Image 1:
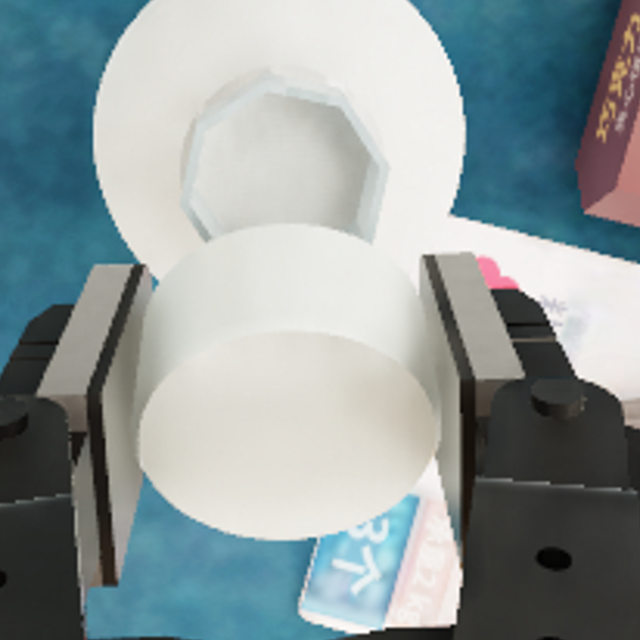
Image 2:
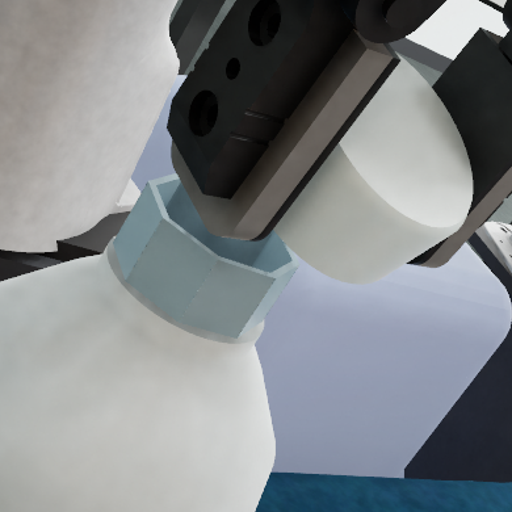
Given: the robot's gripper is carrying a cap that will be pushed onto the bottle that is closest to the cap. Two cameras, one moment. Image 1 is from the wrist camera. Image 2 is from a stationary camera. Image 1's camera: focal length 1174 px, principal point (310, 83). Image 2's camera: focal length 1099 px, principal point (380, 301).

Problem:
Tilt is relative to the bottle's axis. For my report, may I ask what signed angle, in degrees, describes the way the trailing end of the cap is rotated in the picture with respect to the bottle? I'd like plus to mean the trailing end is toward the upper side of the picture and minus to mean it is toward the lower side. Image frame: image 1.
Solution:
-25°

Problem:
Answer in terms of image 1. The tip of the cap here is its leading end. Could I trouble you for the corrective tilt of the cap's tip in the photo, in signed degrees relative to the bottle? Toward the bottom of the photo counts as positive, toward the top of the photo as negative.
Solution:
+25°

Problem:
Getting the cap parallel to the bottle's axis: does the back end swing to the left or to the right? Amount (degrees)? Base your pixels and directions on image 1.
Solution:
0 degrees

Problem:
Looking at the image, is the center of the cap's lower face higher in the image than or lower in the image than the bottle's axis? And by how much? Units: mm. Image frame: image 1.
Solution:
15.6 mm lower
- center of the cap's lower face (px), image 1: (285, 336)
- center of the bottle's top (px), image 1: (284, 186)
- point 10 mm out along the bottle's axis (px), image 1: (286, 200)
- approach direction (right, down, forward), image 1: [-0.04, -0.10, 0.99]
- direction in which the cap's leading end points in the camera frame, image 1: [-0.04, -0.51, 0.86]
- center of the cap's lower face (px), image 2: (323, 184)
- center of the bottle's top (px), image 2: (225, 223)
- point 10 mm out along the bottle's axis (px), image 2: (253, 178)
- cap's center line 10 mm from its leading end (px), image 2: (366, 154)
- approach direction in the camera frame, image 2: [-0.54, 0.76, 0.37]
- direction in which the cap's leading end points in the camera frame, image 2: [-0.70, 0.42, 0.57]
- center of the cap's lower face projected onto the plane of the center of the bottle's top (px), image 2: (263, 277)
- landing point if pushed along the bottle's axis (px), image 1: (282, 293)
